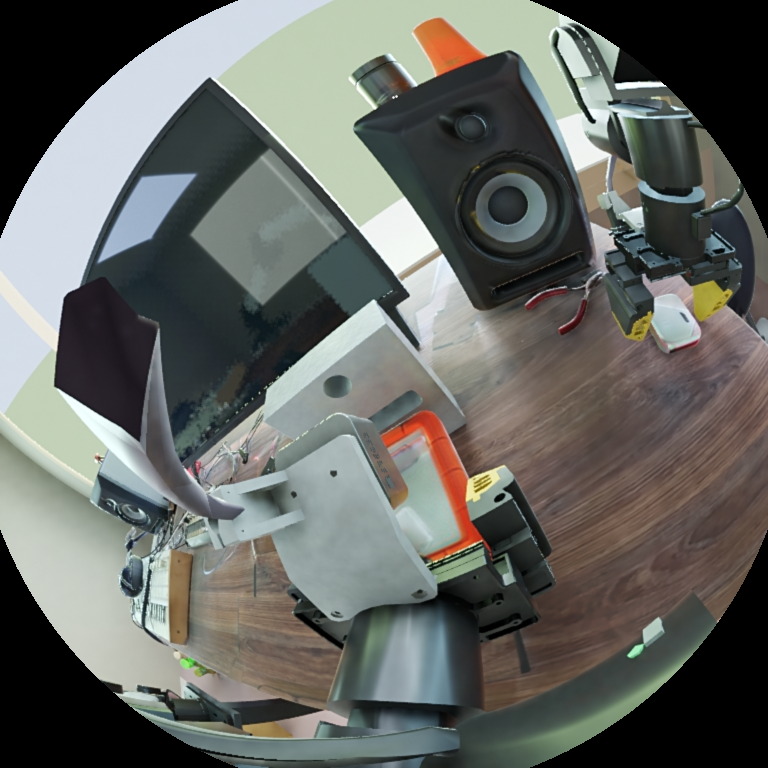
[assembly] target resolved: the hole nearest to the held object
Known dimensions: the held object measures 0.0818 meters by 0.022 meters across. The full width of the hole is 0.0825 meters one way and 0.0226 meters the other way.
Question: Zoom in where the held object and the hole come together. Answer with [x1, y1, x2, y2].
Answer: [270, 310, 570, 610]
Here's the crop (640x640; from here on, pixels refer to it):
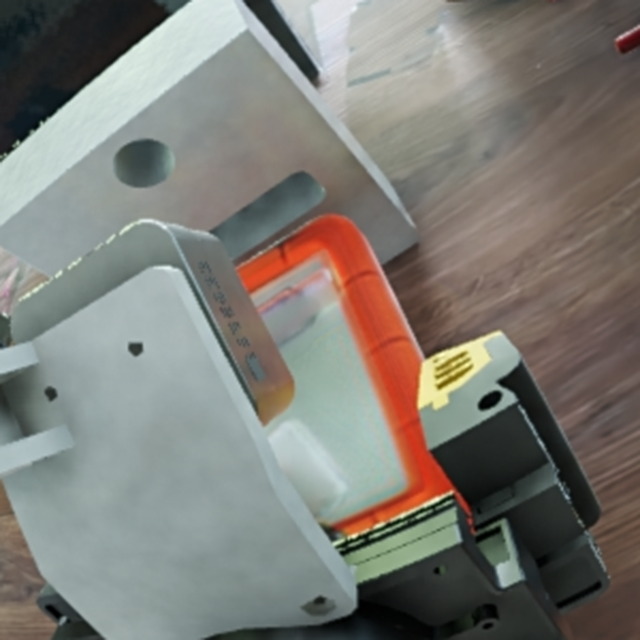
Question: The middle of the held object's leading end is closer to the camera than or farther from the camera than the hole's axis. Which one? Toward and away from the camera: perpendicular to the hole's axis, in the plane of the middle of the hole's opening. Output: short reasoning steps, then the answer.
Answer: Leading end at x=264, y=264, hole at x=235, y=237
Gap along the axis ≈ 14.2 mm
Pushed straight in, it lands at x=256, y=239
Its miss has a component of 8.9 px farther from the camera
Scale that way ≈ 1.58 px/mm
Offset = 8.9 / 1.58 = 5.6 mm
Final answer: farther
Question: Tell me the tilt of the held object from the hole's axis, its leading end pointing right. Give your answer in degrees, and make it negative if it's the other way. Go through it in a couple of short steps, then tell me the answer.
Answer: Leading end at x=264, y=264
50 mm back along its center line: x=299, y=368
If it were straight, that would be at x=299, y=368
The difference has a component of 0.4 px left
At about 2.83 px/mm, that's 0.4 / 2.83 = 0.1 mm
Its back end leans asin(0.1 / 50) = 0° that way
Final answer: 0
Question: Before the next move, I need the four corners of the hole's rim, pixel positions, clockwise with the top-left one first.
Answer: x=143, y=275, x=302, y=166, x=330, y=195, x=177, y=296
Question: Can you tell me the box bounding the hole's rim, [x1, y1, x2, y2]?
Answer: [143, 166, 330, 296]
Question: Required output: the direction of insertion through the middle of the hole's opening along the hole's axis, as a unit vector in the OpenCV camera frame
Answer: [-0.22, -0.62, 0.75]
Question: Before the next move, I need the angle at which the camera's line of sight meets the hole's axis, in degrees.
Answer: 48
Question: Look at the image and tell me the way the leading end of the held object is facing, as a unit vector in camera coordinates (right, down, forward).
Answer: [-0.22, -0.63, 0.75]
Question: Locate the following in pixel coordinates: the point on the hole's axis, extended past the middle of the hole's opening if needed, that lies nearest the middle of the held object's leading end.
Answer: x=242, y=262
